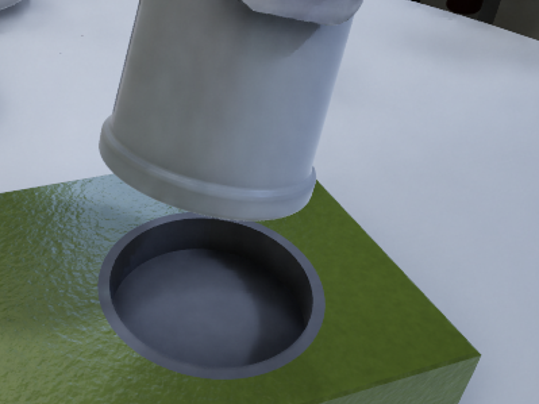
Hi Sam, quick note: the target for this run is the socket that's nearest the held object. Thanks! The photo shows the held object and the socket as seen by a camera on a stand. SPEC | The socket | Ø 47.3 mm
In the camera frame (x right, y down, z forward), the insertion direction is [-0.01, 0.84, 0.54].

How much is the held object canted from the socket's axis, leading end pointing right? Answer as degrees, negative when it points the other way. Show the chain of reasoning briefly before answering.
Leading end at (203, 167)
30 mm back along its center line: (238, 30)
If it were straight, that would be at (214, 35)
The difference has a component of 24.1 px right
At about 5.27 px/mm, that's 24.1 / 5.27 = 4.6 mm
Its top leans asin(4.6 / 30) = 9° that way, so its leading end points left
Answer: -9
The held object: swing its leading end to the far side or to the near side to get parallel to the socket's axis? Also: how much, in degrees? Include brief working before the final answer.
If it were straight, the held object would be seen about 55° from end-on
It's seen about 67° from end-on
Its top leans 67 - 55 = 12° to the far side, so its leading end points to the near side
Answer: 12 deg to the far side
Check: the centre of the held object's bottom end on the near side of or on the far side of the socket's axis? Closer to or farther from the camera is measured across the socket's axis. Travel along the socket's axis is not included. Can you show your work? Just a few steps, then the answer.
Leading end at (203, 167), socket at (209, 282)
Gap along the axis ≈ 30.3 mm
Pushed straight in, it lands at (194, 270)
Its miss has a component of 10.4 px to the far side
Scale that way ≈ 3.01 px/mm
Offset = 10.4 / 3.01 = 3.5 mm
Answer: far side
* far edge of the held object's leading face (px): (205, 130)
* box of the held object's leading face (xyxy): [97, 124, 309, 224]
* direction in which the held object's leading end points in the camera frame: [-0.19, 0.90, 0.38]
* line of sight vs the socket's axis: 45 deg
